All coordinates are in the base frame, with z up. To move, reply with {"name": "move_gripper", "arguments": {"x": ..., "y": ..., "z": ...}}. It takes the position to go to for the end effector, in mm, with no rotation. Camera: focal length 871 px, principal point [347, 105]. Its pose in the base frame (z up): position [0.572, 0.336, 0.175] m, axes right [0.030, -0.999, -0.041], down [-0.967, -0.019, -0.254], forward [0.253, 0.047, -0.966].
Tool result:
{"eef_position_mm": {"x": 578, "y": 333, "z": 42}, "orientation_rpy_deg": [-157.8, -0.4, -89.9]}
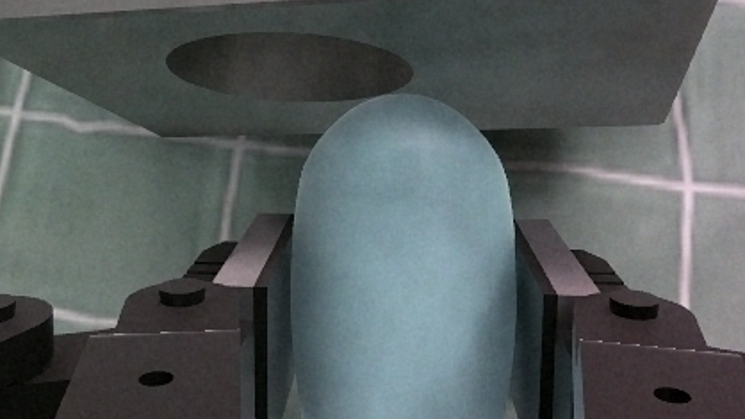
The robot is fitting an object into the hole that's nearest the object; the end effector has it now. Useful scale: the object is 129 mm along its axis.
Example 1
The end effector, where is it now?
{"x": 578, "y": 333, "z": 42}

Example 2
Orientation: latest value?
[-157.8, -0.4, -89.9]

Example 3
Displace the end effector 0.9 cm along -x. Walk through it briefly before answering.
Now at {"x": 578, "y": 333, "z": 42}
Move by {"x": -9, "y": 0, "z": 0}
x: 578 - 9 = 569
y: 333 + 0 = 333
z: 42 + 0 = 42
=> {"name": "move_gripper", "arguments": {"x": 569, "y": 333, "z": 42}}
